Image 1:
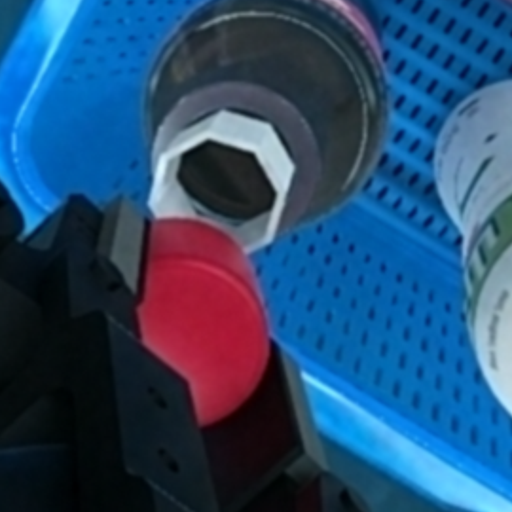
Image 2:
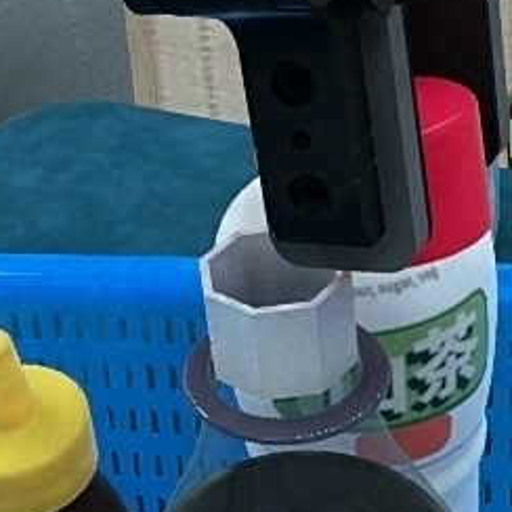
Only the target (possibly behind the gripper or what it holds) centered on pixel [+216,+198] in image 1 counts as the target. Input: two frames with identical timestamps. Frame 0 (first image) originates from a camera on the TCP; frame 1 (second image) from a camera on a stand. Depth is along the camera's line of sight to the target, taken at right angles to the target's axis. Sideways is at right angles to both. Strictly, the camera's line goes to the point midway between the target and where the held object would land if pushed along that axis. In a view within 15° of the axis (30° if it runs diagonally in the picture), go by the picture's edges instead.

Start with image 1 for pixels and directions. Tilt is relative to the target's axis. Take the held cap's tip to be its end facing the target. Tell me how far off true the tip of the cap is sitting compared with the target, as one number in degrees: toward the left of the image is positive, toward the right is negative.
11°

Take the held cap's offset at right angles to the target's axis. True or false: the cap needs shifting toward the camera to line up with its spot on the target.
True

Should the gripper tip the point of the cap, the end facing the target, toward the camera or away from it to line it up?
Toward the camera

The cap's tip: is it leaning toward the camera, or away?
away
